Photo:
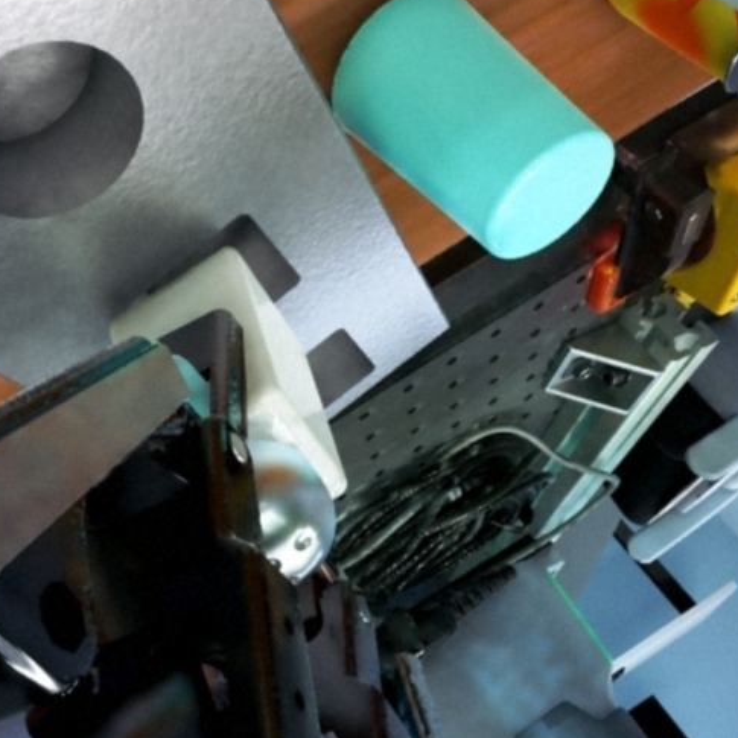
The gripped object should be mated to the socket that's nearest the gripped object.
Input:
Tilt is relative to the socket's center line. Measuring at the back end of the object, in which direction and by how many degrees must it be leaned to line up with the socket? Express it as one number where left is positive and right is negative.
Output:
-8°
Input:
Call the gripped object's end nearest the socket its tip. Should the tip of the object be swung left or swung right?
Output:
It should be swung left.
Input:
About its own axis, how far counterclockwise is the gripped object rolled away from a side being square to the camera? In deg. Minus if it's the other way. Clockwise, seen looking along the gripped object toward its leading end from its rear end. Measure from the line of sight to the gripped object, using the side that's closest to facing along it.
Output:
19
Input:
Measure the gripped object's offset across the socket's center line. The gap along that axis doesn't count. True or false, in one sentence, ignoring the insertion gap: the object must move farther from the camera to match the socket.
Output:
True, it must move farther from the camera.
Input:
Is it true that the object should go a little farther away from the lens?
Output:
Yes
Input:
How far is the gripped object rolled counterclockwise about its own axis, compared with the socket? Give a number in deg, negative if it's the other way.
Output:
-4
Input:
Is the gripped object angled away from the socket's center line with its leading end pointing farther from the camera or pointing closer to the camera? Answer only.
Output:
farther
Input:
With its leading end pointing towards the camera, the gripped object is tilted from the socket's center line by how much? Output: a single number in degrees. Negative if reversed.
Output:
-28
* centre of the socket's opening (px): (218, 294)
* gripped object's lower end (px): (208, 336)
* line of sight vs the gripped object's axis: 28°
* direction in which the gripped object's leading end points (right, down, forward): [-0.17, -0.46, 0.87]
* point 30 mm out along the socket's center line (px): (277, 381)
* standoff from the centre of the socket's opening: 10.9 mm
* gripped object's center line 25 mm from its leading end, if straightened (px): (258, 413)
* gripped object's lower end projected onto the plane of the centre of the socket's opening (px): (188, 305)
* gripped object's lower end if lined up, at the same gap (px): (238, 324)
